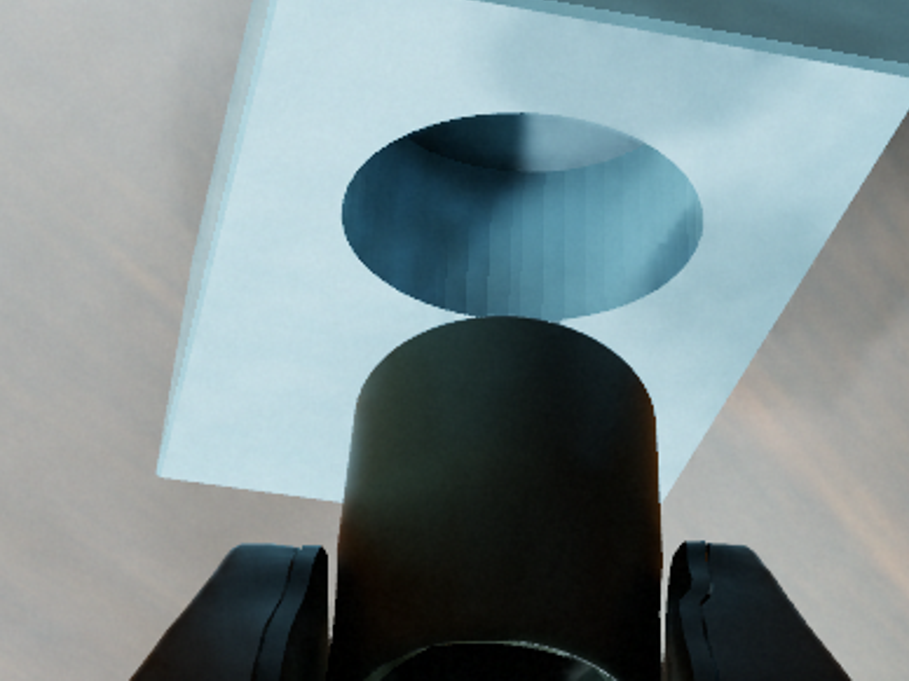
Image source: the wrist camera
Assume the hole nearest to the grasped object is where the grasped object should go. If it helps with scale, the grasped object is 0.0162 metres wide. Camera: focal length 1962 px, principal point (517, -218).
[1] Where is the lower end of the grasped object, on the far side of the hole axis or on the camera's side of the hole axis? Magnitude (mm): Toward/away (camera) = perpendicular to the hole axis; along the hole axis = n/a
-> Camera's side, 2 mm
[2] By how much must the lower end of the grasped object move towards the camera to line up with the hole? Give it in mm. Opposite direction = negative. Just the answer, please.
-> -2
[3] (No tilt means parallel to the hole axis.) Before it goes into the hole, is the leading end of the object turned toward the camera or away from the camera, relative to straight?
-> away
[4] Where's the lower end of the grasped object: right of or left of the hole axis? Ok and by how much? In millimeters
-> Left, 1 mm
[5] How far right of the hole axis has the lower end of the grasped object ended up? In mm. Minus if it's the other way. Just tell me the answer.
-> -1
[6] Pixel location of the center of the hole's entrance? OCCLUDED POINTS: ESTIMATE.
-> (521, 223)
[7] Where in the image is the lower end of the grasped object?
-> (505, 421)
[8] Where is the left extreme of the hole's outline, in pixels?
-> (340, 217)
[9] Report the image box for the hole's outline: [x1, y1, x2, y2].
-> [341, 112, 703, 321]
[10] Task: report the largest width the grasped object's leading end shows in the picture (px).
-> 301 px
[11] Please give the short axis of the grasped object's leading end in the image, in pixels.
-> 218 px
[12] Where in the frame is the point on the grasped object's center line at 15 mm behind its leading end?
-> (496, 666)
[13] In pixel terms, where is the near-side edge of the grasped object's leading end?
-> (508, 308)
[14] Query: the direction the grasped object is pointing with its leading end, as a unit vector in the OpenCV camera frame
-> [0.02, -0.47, 0.88]
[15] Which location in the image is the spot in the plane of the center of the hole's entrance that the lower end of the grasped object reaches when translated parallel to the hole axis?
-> (512, 199)
